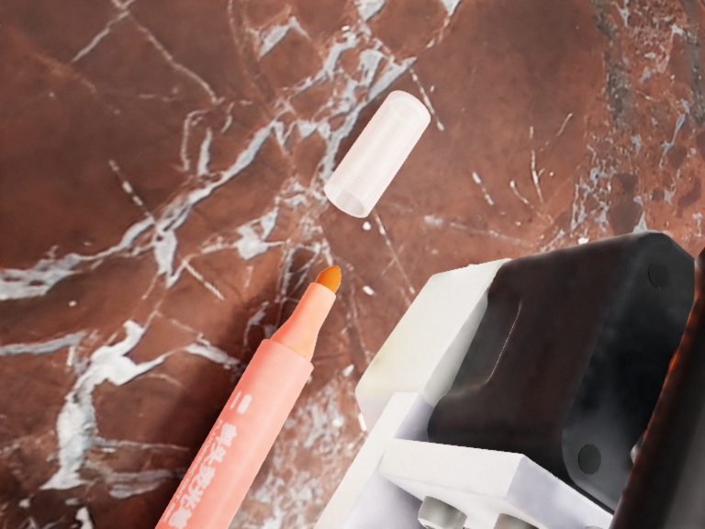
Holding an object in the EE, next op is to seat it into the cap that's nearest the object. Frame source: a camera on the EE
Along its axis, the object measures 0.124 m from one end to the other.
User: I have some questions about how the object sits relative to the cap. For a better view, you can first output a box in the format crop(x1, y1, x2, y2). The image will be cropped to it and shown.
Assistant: crop(250, 170, 490, 410)
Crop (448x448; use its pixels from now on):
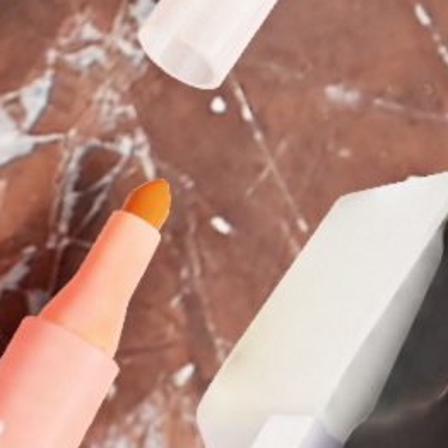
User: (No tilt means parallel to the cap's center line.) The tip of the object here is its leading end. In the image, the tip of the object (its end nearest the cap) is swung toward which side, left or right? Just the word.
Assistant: left
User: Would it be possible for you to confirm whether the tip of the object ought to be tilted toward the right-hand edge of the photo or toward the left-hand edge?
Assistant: It ought to be tilted toward the right-hand edge.
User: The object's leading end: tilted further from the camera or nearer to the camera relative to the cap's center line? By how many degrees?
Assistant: 1° nearer
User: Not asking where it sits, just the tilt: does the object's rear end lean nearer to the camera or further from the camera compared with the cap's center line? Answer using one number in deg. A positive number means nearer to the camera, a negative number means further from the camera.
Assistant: -1
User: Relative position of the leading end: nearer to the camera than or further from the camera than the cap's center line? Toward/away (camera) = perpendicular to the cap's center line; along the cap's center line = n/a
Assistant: nearer
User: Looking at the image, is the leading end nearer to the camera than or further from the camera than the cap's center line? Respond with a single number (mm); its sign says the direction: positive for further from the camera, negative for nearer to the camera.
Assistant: -3
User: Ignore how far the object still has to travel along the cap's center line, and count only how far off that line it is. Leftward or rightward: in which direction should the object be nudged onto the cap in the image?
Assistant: Leftward
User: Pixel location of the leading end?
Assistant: [160, 183]
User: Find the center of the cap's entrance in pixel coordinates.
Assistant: [179, 58]
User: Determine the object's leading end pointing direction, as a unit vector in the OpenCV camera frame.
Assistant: [0.45, -0.83, 0.33]
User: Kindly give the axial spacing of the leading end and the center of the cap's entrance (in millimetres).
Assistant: 19
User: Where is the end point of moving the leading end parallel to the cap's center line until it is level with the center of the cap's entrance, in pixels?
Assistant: [226, 82]
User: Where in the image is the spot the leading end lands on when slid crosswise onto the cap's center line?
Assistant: [112, 157]
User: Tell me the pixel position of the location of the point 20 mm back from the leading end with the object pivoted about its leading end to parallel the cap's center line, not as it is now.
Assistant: [84, 298]
